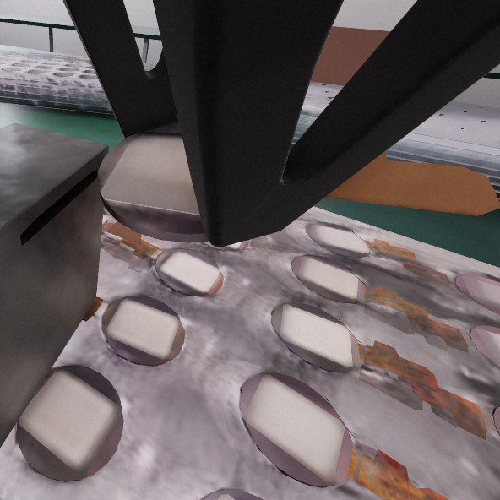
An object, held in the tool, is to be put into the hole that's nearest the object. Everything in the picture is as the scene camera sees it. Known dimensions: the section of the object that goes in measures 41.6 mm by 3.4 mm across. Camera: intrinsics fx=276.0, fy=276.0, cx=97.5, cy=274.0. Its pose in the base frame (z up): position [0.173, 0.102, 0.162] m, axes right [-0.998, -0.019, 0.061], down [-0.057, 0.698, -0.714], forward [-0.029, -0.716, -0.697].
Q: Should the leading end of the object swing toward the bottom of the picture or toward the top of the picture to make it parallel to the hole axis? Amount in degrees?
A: up, 9 degrees

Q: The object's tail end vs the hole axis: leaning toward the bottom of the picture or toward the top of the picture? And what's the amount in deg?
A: up, 9 degrees

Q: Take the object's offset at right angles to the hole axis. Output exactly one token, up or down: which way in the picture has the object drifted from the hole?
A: up

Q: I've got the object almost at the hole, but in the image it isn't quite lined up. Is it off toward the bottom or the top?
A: top

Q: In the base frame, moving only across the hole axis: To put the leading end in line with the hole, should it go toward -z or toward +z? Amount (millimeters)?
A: -z, 11 mm

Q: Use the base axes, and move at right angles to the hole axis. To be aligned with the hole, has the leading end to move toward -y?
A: no

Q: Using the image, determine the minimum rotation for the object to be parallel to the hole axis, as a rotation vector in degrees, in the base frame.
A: [-4, -9, -2]

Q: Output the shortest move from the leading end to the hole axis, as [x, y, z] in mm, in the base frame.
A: [1.5, 3.3, -11.2]

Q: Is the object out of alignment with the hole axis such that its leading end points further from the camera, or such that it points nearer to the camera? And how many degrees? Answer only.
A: further, 3 degrees

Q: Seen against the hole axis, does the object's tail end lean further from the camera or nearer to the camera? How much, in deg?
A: nearer, 3 degrees

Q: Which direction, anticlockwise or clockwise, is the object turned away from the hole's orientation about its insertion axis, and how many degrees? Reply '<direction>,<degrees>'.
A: anticlockwise,14

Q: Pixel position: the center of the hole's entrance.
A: (65, 199)

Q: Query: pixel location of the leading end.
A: (103, 164)

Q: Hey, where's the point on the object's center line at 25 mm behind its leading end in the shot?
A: (205, 169)

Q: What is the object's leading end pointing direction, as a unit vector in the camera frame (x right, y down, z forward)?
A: [-0.91, -0.20, 0.36]

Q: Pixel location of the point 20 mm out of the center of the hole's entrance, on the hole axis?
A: (131, 219)

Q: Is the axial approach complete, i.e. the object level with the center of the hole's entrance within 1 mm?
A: no

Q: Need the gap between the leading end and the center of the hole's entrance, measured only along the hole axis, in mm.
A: 9 mm

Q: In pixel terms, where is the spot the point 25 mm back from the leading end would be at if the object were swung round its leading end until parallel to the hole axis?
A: (200, 188)

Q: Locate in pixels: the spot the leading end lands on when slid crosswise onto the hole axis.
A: (94, 208)

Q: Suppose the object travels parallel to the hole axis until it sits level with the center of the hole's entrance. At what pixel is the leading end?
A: (71, 156)

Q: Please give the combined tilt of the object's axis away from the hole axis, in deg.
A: 10 degrees
